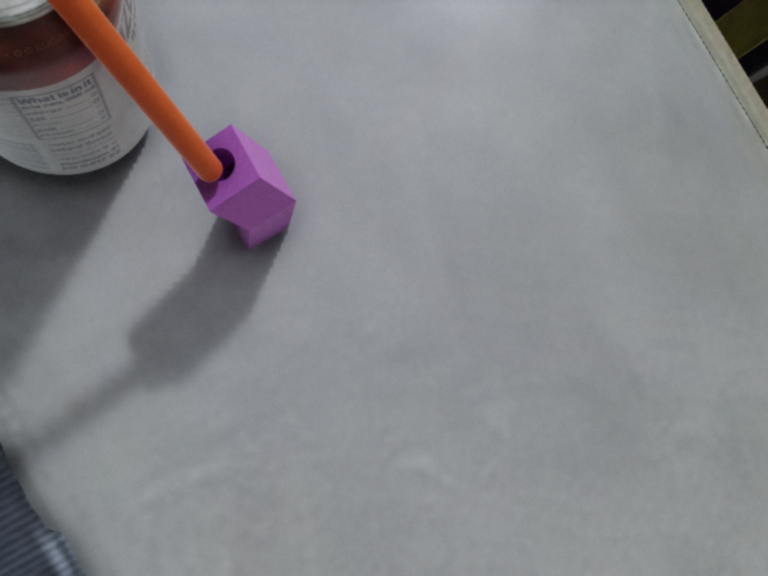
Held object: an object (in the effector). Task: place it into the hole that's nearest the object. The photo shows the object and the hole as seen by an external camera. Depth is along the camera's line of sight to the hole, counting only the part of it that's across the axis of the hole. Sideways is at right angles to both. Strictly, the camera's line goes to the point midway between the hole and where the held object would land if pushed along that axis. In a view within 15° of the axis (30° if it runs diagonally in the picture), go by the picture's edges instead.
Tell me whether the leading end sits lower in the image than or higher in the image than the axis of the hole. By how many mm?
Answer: 3.0 mm lower
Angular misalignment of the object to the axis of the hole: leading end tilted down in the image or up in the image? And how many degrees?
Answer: 12° down
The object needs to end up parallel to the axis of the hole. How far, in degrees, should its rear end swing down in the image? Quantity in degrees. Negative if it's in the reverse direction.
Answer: 12
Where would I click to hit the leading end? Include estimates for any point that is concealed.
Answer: [211, 171]
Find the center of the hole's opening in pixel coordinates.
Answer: [219, 164]
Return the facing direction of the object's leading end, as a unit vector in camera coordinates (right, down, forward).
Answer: [0.21, 0.35, 0.91]
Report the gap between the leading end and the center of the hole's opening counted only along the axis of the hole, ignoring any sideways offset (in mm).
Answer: 3.7
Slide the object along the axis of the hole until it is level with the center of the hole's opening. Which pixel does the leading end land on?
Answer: [216, 174]
